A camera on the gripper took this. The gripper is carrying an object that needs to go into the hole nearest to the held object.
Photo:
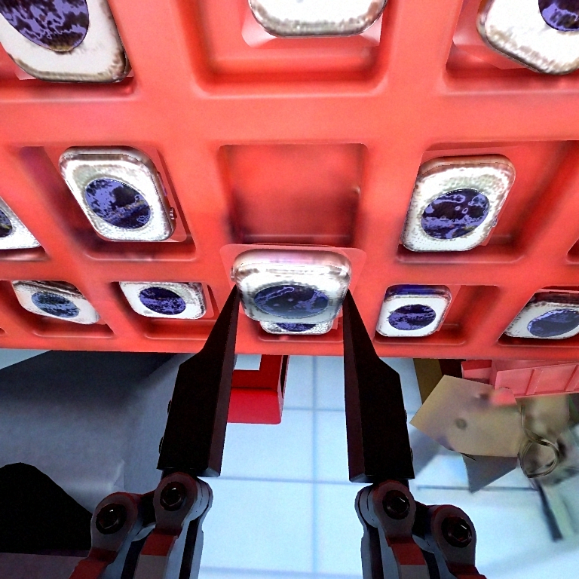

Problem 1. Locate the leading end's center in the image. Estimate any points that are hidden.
(292, 277)
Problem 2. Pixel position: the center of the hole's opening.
(294, 210)
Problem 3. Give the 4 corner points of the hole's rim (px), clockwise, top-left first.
(207, 144), (377, 140), (358, 260), (235, 260)
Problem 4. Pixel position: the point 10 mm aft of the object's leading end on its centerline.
(291, 302)
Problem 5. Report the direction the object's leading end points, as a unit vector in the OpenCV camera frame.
[0.03, -0.88, 0.47]
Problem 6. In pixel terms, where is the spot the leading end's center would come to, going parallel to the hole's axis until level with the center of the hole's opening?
(295, 222)
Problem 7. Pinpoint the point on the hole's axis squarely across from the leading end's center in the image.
(290, 266)
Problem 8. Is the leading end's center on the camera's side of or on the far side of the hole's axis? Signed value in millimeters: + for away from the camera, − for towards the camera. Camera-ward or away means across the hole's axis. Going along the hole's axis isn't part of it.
+5.9
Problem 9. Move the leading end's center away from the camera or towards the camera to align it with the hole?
towards
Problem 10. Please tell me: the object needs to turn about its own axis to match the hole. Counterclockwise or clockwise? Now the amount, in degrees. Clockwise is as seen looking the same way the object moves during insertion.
counterclockwise, 4 deg
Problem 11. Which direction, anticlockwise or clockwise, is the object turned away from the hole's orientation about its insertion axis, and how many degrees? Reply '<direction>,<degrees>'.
clockwise,4
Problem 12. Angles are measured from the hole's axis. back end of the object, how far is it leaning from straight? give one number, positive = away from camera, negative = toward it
+11°
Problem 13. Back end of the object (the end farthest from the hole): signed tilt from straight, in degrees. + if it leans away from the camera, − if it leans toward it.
11°
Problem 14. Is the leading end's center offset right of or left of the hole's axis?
right
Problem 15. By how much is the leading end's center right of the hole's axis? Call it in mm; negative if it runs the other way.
+0.7
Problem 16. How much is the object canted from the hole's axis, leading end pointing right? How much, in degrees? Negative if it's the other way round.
-1
